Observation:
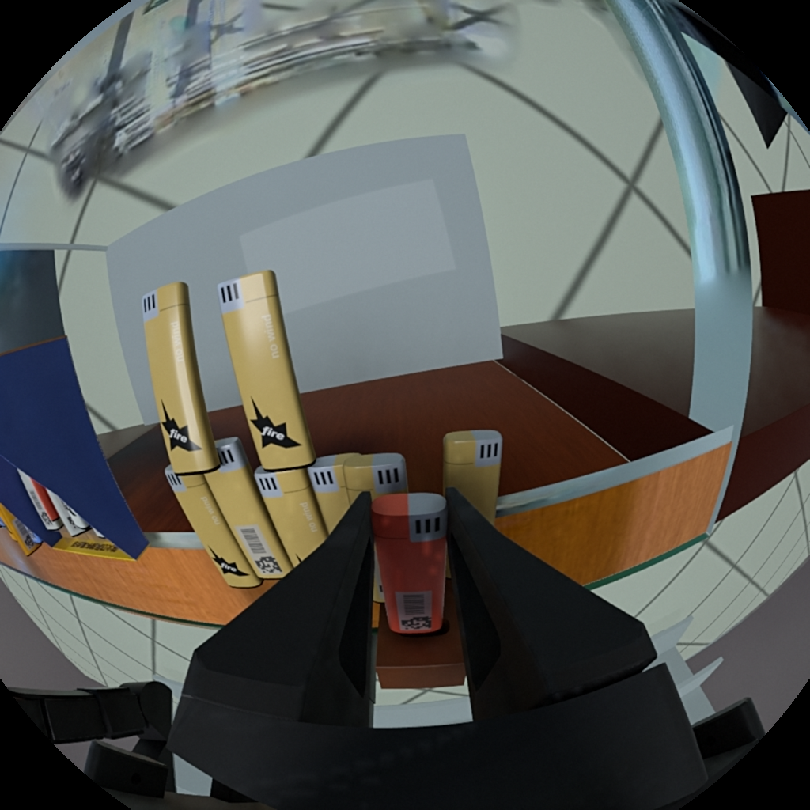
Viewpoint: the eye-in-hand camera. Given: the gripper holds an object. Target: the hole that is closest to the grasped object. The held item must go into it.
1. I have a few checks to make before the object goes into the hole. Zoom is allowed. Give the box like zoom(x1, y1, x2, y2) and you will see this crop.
zoom(320, 450, 550, 680)
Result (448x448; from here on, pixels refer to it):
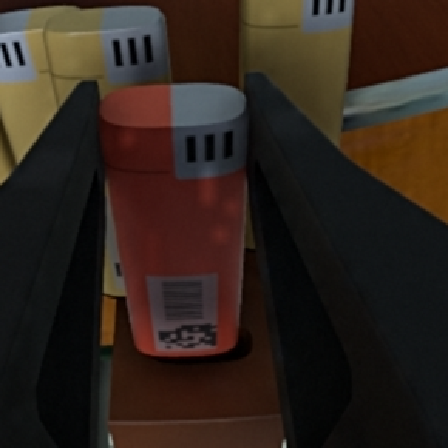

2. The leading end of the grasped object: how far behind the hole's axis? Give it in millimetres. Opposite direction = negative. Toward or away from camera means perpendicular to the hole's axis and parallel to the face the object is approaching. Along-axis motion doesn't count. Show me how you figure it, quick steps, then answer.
Leading end at (186, 339), hole at (200, 344)
Gap along the axis ≈ 2.8 mm
Pushed straight in, it lands at (186, 345)
Its miss has a component of 0.8 px toward the viewer
Scale that way ≈ 3.13 px/mm
Offset = 0.8 / 3.13 = 0.3 mm
Answer: -0.3

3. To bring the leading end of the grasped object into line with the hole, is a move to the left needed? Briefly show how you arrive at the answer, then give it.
Leading end at (186, 339), hole at (200, 344)
Gap along the axis ≈ 2.8 mm
Pushed straight in, it lands at (186, 345)
Its miss has a component of 13.9 px to the left
Scale that way ≈ 4.07 px/mm
Offset = 13.9 / 4.07 = 3.4 mm
Answer: no

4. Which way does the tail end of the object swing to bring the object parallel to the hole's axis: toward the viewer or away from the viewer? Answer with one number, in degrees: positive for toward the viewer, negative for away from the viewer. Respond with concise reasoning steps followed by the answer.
Leading end at (186, 339)
50 mm back along its center line: (179, 221)
If it were straight, that would be at (177, 200)
The difference has a component of 19.5 px toward the viewer
At about 3.49 px/mm, that's 19.5 / 3.49 = 5.6 mm
Its tail end leans asin(5.6 / 50) = 6° that way, so its leading end points away from the viewer
Answer: -6

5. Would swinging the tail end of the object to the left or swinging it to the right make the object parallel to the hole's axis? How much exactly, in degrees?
0 degrees
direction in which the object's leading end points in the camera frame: [0.05, 0.91, 0.42]
